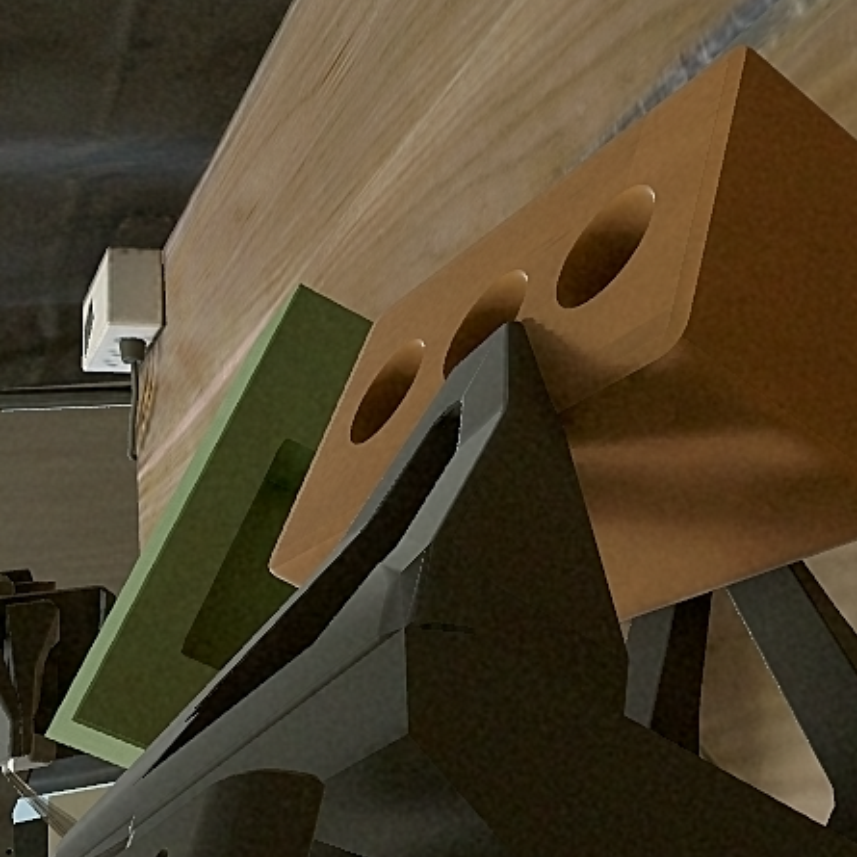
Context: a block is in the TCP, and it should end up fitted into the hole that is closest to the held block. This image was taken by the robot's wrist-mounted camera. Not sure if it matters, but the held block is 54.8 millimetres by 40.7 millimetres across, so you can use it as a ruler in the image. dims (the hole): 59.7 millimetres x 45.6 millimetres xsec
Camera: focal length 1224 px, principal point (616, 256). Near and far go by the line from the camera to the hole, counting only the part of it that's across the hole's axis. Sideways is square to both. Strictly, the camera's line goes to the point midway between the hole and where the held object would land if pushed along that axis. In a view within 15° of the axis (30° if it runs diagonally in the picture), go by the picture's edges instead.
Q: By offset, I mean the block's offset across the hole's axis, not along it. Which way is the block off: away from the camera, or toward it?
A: toward
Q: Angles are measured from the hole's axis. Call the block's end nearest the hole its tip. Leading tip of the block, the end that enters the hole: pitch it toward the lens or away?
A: Away
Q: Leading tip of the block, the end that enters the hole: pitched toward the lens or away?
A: Toward the lens
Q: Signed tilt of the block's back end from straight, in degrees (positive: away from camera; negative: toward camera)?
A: +11°
